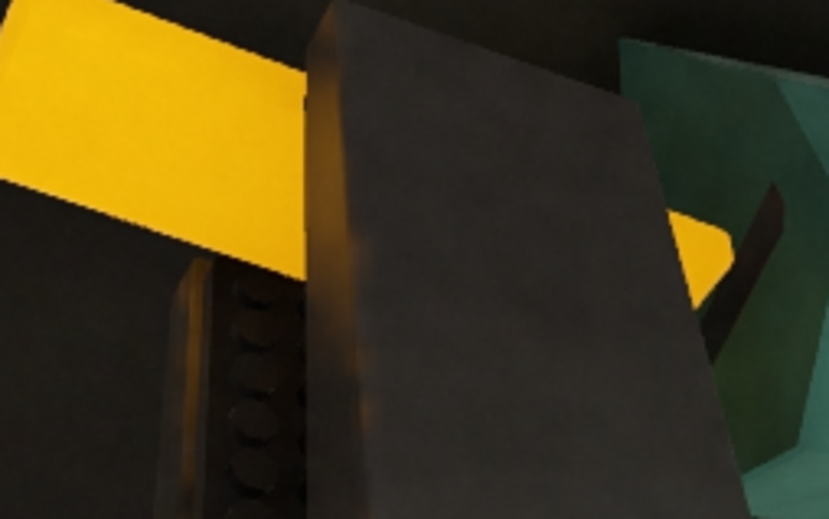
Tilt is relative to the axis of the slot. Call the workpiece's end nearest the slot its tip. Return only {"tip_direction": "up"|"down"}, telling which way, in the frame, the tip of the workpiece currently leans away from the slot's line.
{"tip_direction": "down"}
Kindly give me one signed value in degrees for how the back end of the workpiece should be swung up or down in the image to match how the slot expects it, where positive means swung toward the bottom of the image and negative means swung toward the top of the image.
+9.9°
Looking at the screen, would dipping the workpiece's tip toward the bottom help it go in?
No
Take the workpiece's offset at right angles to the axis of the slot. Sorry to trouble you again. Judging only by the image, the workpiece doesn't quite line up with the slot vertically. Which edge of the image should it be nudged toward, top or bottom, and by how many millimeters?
Top, 2 mm
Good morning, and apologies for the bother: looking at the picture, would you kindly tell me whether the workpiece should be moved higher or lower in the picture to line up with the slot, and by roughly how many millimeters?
Higher, by 2 mm
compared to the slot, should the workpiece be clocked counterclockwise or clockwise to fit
counterclockwise
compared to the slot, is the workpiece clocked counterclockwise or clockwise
clockwise
